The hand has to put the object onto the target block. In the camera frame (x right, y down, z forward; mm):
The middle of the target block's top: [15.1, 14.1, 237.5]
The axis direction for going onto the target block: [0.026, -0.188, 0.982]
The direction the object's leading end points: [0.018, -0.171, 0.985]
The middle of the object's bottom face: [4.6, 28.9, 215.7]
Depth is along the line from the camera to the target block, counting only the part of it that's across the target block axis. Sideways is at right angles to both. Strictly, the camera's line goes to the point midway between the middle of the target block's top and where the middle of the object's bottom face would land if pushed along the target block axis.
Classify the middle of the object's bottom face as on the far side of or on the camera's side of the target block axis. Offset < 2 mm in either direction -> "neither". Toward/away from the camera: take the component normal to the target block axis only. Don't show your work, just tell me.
Far side
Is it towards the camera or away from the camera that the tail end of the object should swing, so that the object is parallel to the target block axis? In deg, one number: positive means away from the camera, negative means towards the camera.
1
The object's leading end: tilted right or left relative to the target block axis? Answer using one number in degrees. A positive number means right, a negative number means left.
-1
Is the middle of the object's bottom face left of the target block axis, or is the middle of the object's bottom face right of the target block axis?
Left
